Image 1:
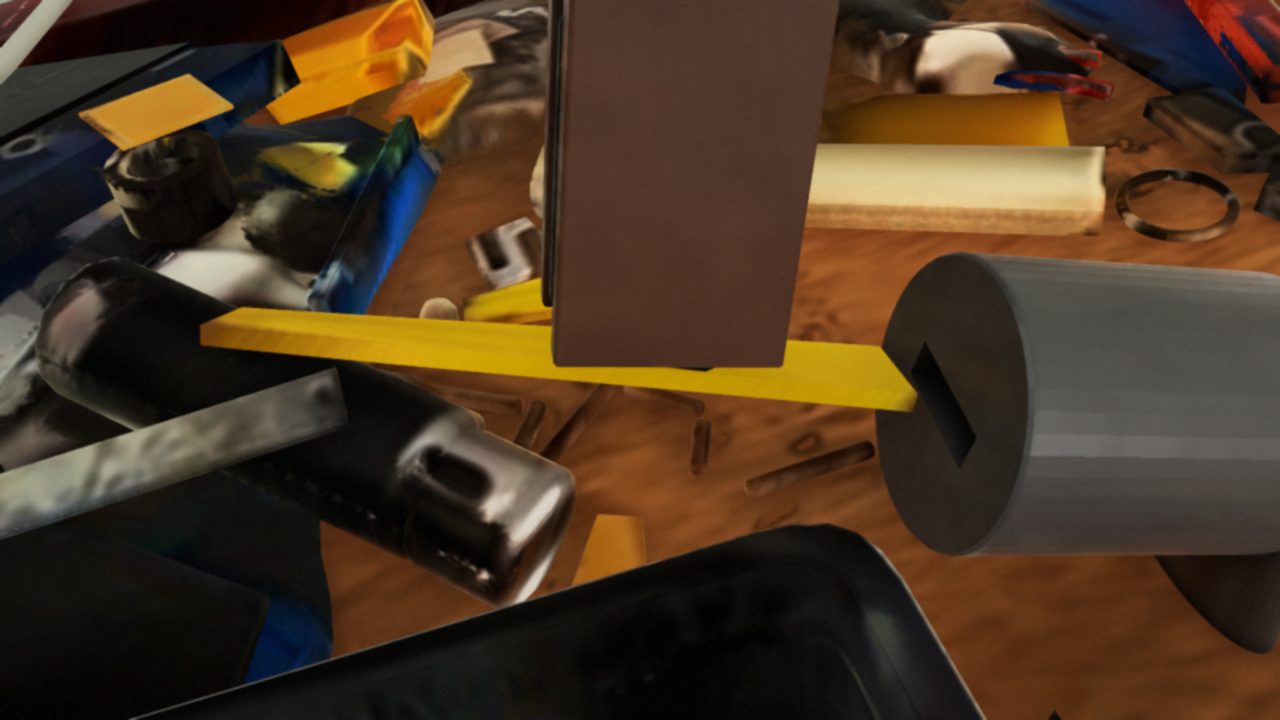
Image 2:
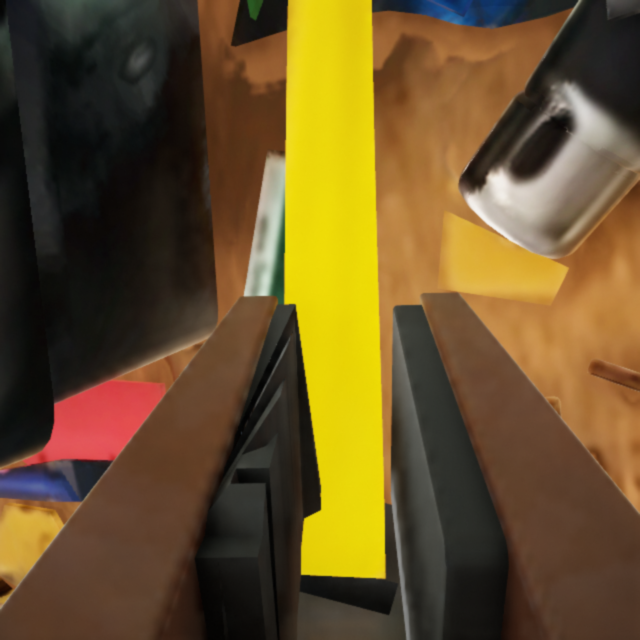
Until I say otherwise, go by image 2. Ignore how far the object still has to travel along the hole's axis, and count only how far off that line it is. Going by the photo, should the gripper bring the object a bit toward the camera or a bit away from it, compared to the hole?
A bit away from the camera, 3.4 mm.
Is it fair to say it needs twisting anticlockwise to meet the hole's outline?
No
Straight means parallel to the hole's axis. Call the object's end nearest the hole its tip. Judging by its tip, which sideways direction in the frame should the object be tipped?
Right
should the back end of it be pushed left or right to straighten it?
left
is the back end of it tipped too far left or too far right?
right
